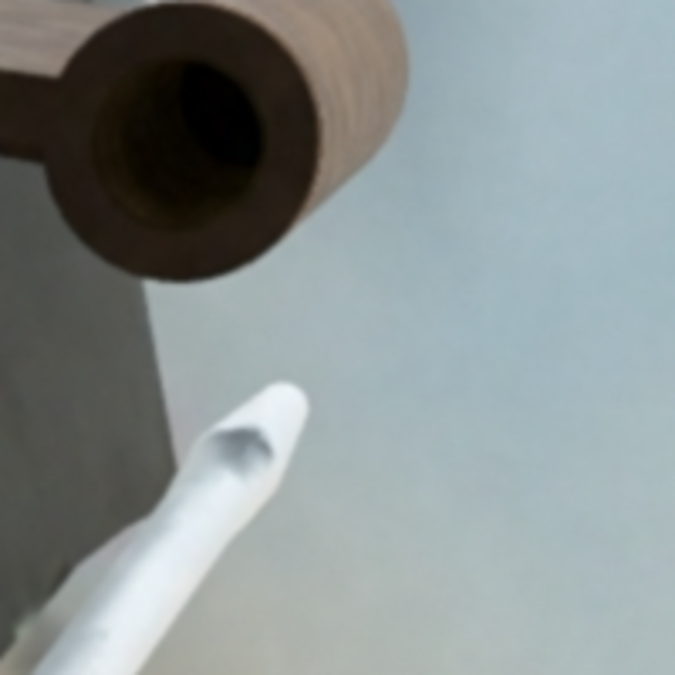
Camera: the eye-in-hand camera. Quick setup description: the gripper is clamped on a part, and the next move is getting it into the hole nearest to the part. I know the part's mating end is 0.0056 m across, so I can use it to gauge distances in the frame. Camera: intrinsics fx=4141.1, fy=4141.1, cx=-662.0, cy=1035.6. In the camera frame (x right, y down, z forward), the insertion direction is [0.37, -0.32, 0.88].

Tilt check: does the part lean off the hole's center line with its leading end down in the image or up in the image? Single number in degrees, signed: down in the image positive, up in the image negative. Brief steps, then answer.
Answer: Leading end at (283, 406)
30 mm back along its center line: (148, 594)
If it were straight, that would be at (191, 508)
The difference has a component of 92.1 px down in the image
At about 17.97 px/mm, that's 92.1 / 17.97 = 5.1 mm
Its rear end leans asin(5.1 / 30) = 10° that way, so its leading end points up in the image
So: -10

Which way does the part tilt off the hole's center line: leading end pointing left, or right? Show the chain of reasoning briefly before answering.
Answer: Leading end at (283, 406)
30 mm back along its center line: (148, 594)
If it were straight, that would be at (191, 508)
The difference has a component of 38.6 px left
At about 18.35 px/mm, that's 38.6 / 18.35 = 2.1 mm
Its rear end leans asin(2.1 / 30) = 4° that way, so its leading end points right
So: Right

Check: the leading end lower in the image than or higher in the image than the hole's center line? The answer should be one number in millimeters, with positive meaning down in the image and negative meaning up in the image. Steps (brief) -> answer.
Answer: Leading end at (283, 406), hole at (179, 143)
Gap along the axis ≈ 23.3 mm
Pushed straight in, it lands at (341, 341)
Its miss has a component of 187.8 px down in the image
Scale that way ≈ 15.38 px/mm
Offset = 187.8 / 15.38 = 12.2 mm
So: 12.2

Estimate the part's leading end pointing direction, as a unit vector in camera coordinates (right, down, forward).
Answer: [0.42, -0.46, 0.78]

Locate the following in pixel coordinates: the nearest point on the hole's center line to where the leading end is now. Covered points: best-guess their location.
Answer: (106, 192)
